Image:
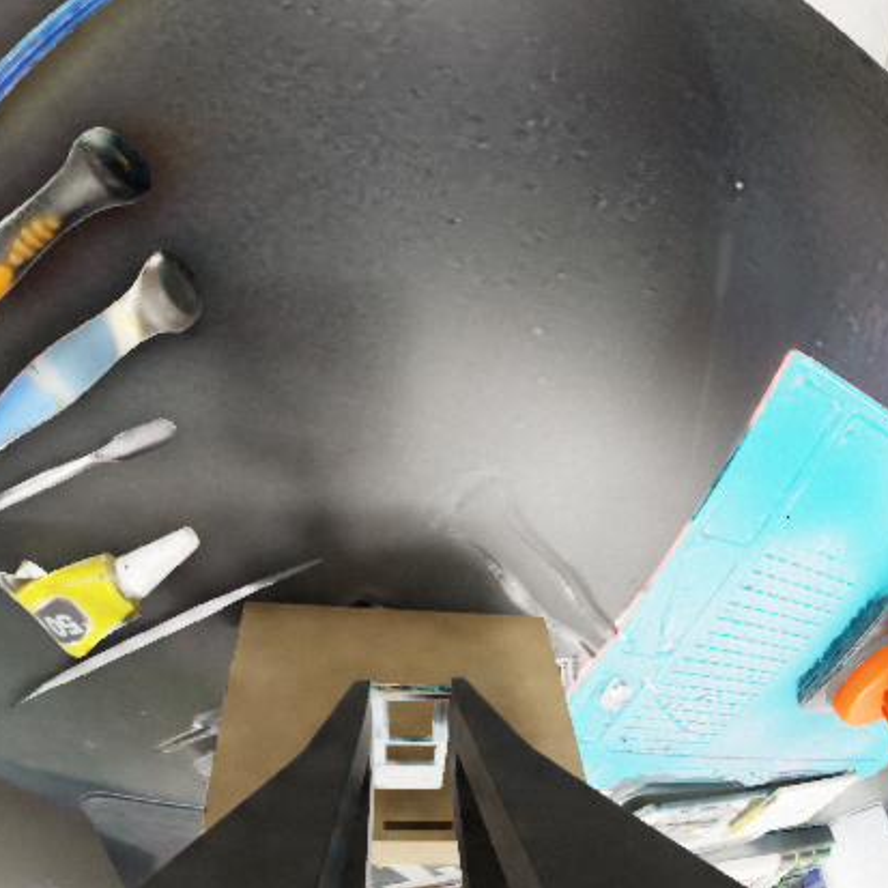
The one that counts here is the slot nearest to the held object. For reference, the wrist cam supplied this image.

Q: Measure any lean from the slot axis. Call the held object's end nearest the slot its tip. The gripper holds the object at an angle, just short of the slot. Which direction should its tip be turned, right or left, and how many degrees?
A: Left, 4 degrees
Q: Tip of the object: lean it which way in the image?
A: Left
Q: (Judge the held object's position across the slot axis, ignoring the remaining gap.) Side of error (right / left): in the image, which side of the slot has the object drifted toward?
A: Left
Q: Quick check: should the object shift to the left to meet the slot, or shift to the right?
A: It should shift to the right.
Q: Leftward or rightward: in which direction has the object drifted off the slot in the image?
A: Leftward
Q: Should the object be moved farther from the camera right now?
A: No
